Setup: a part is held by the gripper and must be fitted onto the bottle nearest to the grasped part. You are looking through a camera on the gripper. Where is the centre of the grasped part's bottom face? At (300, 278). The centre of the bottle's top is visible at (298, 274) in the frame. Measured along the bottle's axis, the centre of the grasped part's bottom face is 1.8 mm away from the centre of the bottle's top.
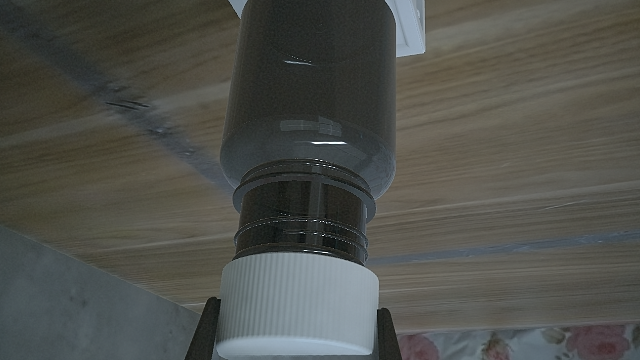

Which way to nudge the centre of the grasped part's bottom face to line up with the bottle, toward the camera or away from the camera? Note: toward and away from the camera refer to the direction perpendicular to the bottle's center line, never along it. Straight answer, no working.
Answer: Away
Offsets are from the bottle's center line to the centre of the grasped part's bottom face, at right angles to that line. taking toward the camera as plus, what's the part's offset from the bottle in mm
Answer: +2.1 mm
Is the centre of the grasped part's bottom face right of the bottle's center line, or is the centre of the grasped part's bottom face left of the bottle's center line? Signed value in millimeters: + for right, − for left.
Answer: +0.5
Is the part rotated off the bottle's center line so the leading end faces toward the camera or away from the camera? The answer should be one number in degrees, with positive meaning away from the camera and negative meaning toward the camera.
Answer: 0
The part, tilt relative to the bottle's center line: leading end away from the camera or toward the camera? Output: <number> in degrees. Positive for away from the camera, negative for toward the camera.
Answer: 0
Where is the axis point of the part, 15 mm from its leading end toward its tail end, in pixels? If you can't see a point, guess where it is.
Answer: (296, 342)
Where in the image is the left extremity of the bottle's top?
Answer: (230, 269)
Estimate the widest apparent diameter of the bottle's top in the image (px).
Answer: 136 px
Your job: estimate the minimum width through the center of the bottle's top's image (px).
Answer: 43 px
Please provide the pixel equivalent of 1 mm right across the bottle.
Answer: 4.1
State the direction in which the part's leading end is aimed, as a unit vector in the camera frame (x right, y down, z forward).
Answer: [0.05, -0.89, 0.44]
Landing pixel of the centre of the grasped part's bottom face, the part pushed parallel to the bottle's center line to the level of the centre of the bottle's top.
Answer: (301, 271)
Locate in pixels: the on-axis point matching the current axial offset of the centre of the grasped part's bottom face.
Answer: (298, 281)
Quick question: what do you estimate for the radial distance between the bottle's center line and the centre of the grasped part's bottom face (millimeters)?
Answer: 2.1 mm
